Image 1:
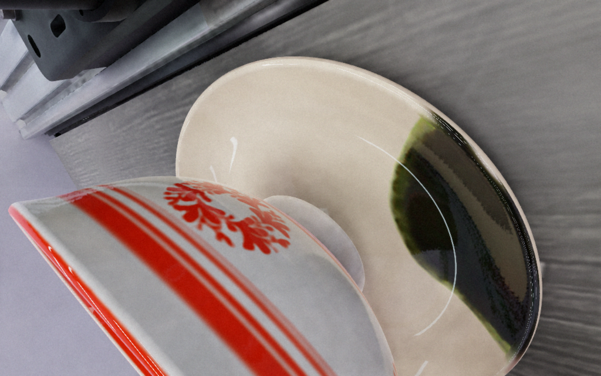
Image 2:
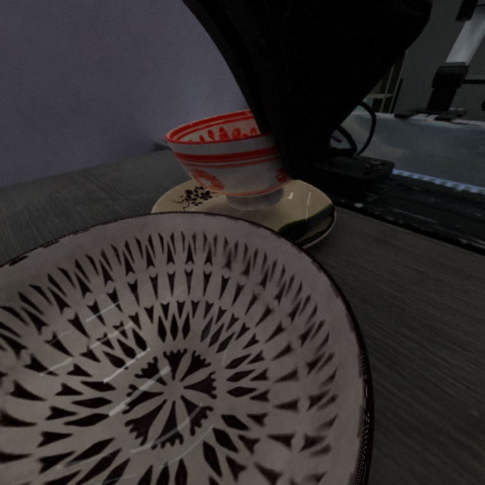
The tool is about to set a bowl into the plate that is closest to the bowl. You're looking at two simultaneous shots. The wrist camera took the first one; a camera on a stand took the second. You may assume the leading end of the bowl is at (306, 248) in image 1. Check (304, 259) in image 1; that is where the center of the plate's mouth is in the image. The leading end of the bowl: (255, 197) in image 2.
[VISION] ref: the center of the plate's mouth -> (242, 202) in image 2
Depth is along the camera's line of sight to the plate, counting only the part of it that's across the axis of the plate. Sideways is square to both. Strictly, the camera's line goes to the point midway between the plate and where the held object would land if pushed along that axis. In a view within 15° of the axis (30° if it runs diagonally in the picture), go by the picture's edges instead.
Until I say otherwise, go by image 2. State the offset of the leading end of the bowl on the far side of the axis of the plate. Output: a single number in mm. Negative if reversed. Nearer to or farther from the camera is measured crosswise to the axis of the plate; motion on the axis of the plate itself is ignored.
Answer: 1.1
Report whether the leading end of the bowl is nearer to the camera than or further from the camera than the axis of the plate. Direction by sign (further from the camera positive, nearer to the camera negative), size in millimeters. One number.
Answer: 1.1
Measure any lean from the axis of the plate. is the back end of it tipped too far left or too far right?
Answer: left
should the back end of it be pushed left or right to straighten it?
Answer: right
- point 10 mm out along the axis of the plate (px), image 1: (290, 274)
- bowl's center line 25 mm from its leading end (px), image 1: (262, 297)
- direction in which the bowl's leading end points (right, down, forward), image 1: [0.58, -0.51, 0.64]
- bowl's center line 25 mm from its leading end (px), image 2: (251, 168)
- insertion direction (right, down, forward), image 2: [0.02, 0.81, 0.58]
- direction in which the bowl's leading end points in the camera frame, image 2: [0.15, 0.81, 0.56]
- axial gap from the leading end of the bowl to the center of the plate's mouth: 4.3 mm
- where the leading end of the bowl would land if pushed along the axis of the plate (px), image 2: (255, 202)
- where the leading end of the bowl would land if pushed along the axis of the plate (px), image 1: (312, 242)
